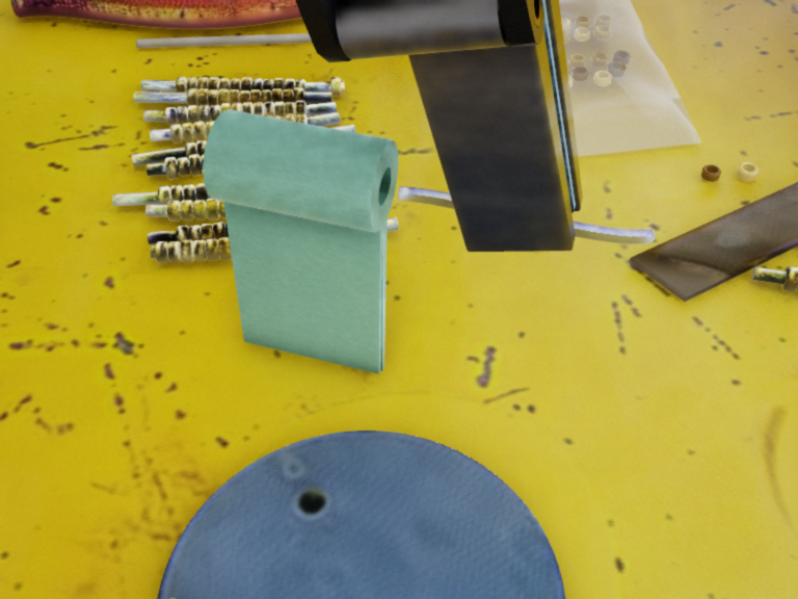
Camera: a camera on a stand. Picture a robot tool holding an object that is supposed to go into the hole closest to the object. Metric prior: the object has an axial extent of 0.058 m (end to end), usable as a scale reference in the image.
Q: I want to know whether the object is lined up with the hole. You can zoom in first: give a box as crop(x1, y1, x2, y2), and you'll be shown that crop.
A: crop(350, 130, 460, 240)
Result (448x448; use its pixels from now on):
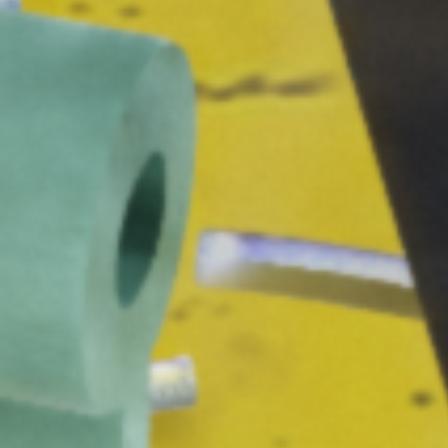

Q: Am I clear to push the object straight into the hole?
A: No. Tilt the object's tail end 7 degrees to the near side, pivoting on its leading end. Then slide it straight in.
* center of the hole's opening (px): (141, 230)
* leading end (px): (192, 254)
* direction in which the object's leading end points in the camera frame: [-0.98, -0.20, 0.09]
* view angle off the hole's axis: 76 degrees
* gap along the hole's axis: 3 mm
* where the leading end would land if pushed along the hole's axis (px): (144, 245)
